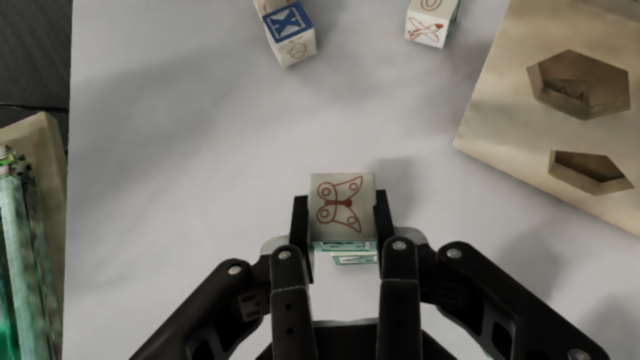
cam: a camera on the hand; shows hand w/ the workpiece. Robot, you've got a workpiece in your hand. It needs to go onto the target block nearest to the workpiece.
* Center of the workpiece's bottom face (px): (345, 221)
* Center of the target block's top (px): (355, 229)
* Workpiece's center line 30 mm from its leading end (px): (342, 205)
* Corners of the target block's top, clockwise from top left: (329, 205), (379, 202), (383, 254), (330, 257)
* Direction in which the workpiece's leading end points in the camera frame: [0.10, 0.33, 0.94]
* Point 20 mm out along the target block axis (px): (354, 219)
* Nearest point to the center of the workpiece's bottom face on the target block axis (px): (352, 211)
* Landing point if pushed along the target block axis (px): (349, 238)

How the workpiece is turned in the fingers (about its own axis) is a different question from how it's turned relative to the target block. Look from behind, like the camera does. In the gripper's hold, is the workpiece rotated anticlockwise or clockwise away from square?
It's rotated clockwise by 4 degrees.

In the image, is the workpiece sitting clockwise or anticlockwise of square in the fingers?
clockwise

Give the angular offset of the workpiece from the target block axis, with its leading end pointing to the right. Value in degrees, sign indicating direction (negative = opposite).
-1

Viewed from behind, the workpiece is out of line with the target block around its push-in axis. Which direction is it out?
Clockwise

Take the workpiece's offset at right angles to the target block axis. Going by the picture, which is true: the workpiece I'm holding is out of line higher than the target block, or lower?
lower

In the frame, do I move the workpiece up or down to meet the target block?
up
